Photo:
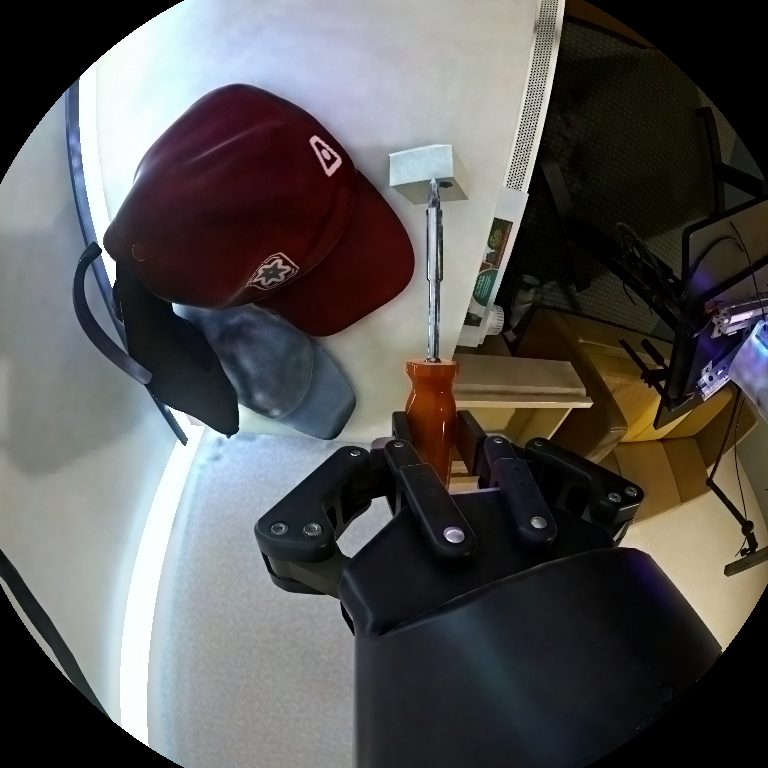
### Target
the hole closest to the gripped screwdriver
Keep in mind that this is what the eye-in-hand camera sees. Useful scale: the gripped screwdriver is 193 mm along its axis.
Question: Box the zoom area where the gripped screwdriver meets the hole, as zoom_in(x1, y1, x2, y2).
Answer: zoom_in(370, 130, 470, 230)
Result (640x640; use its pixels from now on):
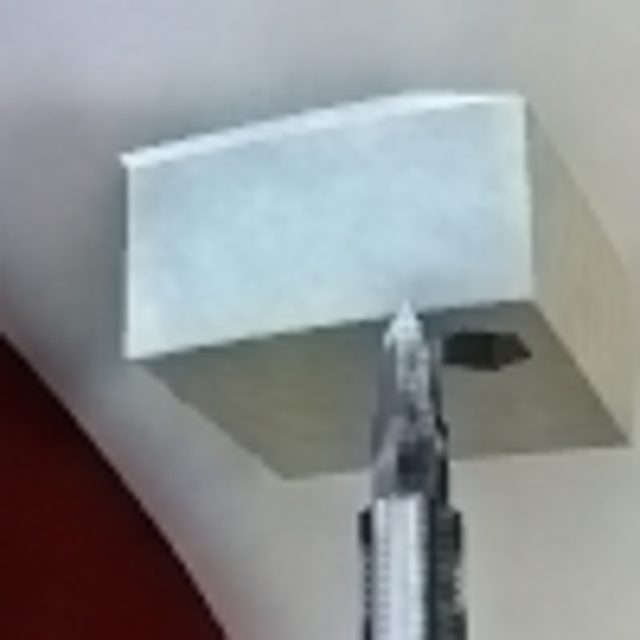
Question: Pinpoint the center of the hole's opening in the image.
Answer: (479, 350)
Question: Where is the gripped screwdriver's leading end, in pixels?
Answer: (406, 306)
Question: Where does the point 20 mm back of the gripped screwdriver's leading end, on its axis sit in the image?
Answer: (411, 499)
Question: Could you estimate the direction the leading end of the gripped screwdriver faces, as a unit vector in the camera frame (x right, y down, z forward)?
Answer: [0.01, -0.98, -0.21]
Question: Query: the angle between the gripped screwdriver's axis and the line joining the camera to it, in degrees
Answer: 62
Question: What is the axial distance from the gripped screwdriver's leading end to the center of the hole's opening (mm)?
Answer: 3.5
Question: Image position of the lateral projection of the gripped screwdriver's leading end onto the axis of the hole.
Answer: (480, 381)
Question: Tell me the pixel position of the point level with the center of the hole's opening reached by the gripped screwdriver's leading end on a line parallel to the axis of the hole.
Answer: (405, 274)
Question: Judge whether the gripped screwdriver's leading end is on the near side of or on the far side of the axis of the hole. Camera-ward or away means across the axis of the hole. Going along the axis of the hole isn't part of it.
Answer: near side
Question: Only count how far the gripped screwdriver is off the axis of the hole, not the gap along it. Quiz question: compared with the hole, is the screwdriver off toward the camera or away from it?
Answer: Toward it
